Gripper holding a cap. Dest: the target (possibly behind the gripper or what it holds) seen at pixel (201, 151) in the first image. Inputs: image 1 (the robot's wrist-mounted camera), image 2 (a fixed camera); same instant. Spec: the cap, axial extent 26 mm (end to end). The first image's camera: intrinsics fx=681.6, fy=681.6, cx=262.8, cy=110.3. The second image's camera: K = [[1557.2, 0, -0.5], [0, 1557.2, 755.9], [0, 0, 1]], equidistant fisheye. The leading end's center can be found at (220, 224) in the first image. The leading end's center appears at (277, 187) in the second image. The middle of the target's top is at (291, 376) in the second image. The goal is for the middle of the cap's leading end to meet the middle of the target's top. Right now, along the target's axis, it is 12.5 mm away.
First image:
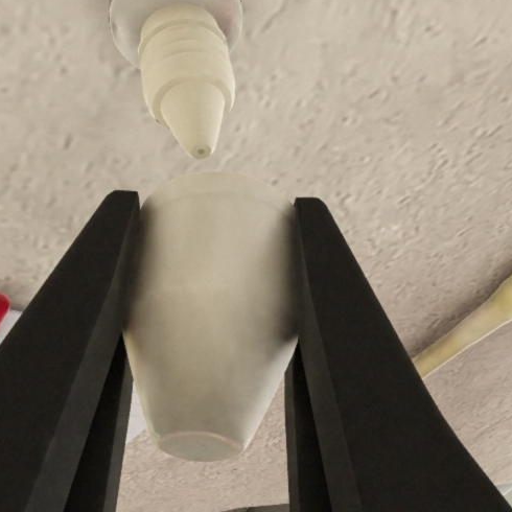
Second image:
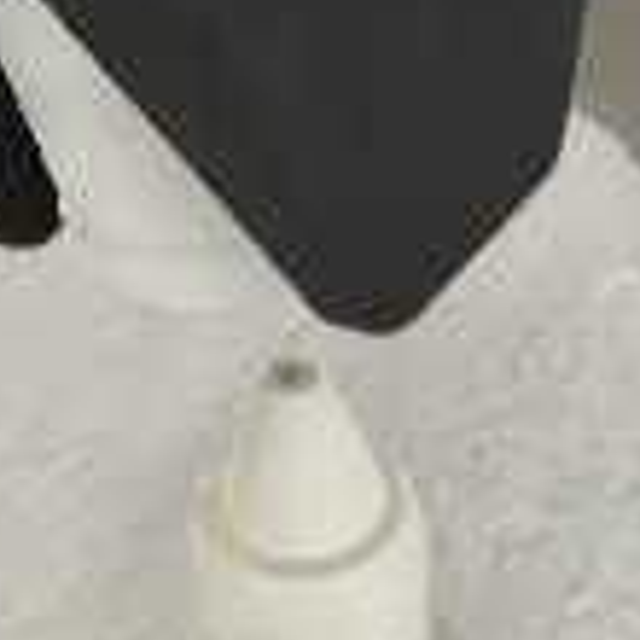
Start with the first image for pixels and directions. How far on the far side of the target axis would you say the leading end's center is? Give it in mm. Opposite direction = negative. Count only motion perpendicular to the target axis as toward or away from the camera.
0.2
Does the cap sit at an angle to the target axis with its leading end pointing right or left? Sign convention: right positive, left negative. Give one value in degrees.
14.5
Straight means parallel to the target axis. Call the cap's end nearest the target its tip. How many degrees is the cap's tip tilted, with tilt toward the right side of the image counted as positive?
14.5°
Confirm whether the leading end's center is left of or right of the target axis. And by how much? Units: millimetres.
right, 0.3 mm
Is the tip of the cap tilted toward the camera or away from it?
away
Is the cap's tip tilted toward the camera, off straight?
No.
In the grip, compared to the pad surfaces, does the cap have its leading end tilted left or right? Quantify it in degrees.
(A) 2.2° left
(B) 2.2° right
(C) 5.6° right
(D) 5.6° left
B
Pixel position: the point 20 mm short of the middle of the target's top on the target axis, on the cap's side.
(229, 276)
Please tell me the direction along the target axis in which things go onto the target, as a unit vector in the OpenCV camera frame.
[-0.22, -0.66, 0.72]
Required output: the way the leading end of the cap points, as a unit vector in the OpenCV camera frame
[0.03, -0.67, 0.74]
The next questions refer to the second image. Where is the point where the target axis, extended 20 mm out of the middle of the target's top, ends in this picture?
(259, 46)
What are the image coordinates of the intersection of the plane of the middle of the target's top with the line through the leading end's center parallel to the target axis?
(294, 380)
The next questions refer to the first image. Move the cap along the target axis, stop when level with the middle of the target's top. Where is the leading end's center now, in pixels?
(203, 151)
